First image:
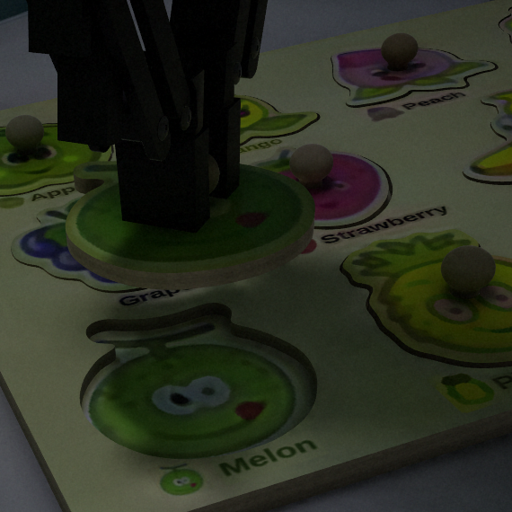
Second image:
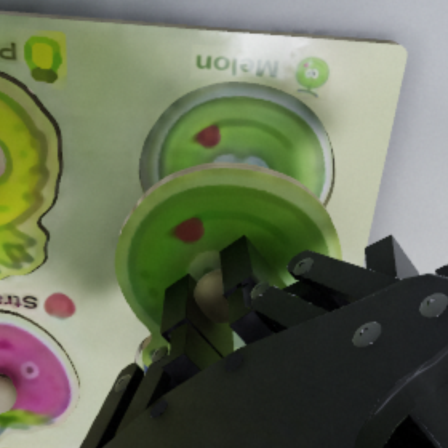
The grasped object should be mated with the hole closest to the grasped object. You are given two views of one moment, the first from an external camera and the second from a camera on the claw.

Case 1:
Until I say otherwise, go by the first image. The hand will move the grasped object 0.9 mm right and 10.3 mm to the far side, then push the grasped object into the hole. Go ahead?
Not yet. That move goes the wrong way. Shift the grasped object 0.9 mm right and 10.3 mm to the near side. Then push it straight in.
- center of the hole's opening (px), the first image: (185, 371)
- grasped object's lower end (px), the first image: (176, 217)
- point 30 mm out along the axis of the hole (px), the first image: (181, 260)
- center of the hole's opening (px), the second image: (236, 196)
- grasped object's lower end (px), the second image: (228, 284)
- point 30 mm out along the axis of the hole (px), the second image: (243, 241)
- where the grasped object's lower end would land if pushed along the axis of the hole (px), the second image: (222, 226)
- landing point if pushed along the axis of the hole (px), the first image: (181, 346)
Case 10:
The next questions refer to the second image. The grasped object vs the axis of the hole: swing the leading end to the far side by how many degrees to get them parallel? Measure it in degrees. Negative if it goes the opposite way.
1
